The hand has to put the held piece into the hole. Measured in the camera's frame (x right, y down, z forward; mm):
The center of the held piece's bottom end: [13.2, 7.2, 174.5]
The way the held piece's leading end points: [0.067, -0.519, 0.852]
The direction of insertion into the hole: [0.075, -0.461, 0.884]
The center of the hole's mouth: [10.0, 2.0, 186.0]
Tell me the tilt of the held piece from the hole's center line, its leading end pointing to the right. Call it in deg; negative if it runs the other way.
0
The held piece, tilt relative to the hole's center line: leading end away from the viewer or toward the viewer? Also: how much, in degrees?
Toward, 4°
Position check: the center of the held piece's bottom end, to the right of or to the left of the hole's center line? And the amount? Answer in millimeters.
Right, 4 mm
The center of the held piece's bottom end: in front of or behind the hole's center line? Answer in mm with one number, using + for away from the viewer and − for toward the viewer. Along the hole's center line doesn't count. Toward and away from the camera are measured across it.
-1
